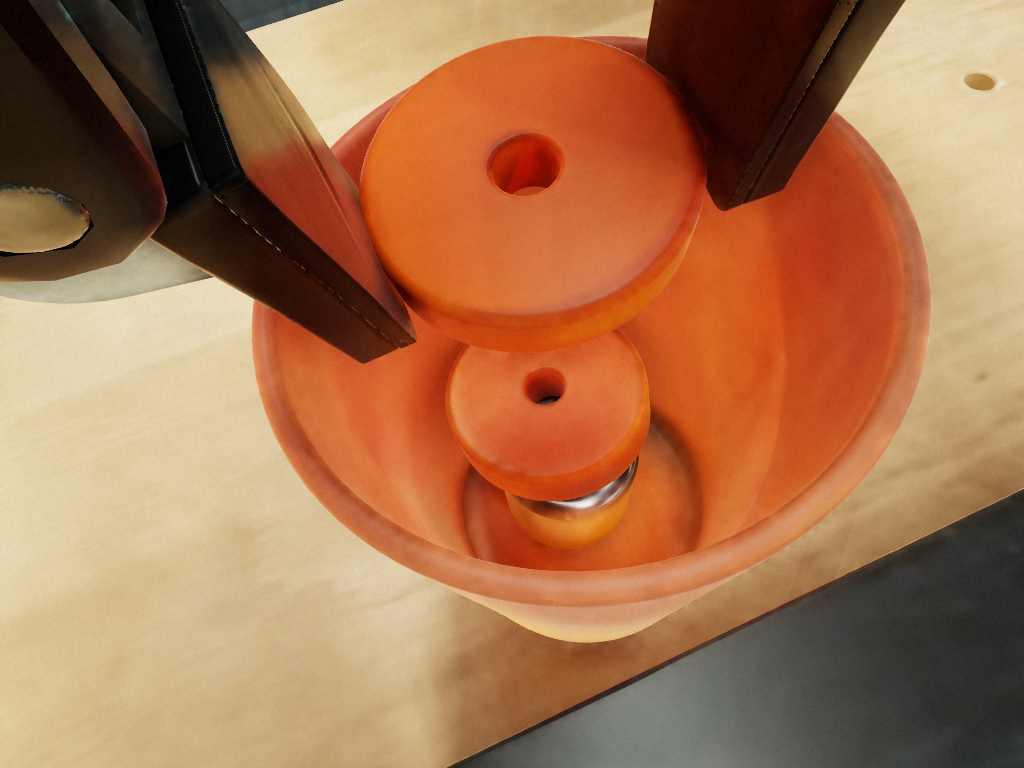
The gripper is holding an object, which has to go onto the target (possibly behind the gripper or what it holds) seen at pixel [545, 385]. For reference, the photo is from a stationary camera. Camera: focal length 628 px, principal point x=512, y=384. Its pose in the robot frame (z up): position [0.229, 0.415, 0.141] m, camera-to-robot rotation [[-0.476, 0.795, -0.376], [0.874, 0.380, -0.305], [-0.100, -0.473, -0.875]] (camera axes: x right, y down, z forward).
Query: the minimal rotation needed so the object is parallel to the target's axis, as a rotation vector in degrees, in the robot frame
[0, -9, 0]
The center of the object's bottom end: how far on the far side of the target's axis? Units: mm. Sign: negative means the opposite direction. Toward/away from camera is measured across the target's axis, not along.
-0.3
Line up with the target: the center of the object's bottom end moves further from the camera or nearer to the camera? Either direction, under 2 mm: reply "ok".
ok
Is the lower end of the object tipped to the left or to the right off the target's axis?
Right
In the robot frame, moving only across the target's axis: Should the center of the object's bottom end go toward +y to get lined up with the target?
No
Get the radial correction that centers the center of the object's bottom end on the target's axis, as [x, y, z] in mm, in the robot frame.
[0.2, -0.9, 0.0]
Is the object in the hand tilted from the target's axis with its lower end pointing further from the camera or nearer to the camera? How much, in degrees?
8 deg further
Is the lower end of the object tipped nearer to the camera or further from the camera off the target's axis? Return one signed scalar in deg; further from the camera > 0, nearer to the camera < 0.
8
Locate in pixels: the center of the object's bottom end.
x=532, y=214
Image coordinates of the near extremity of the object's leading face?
x=550, y=357
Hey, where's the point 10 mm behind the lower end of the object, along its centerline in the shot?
x=519, y=158
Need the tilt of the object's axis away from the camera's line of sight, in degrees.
36
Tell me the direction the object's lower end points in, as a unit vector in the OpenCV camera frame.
[0.17, 0.34, 0.92]
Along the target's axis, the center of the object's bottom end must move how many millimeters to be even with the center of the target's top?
44.2 mm
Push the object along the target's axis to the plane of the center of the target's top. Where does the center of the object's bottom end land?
x=549, y=386
